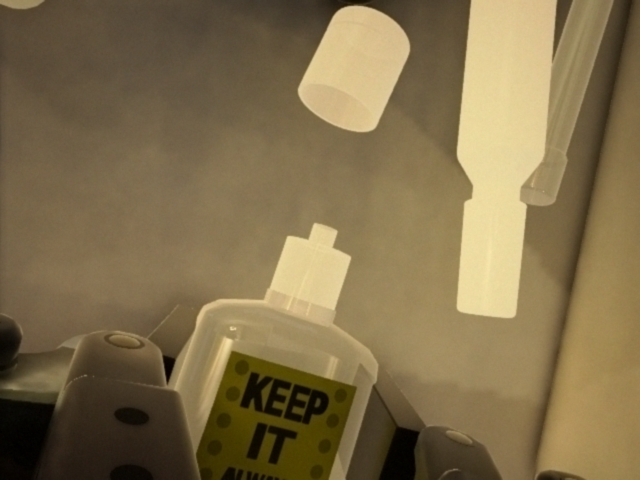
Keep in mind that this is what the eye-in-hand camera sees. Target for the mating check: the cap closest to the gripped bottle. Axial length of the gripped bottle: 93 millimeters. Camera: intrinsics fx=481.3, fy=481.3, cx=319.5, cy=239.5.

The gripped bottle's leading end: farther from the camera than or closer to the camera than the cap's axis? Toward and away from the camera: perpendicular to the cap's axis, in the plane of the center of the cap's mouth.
Closer

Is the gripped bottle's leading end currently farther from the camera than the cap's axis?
No

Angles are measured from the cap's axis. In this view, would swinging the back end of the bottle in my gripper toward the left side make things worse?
No

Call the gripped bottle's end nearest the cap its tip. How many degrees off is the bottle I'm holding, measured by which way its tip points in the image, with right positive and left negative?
-6°

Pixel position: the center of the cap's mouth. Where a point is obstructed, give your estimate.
(337, 108)

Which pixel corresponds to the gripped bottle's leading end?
(325, 227)

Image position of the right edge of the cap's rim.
(372, 125)

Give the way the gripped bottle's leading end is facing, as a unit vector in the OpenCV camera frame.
[0.31, -0.94, 0.12]

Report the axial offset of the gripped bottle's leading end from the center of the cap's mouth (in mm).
31

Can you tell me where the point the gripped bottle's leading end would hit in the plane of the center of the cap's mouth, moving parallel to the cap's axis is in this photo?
(376, 115)

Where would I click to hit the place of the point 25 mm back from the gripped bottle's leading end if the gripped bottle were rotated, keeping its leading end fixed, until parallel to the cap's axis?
(281, 324)
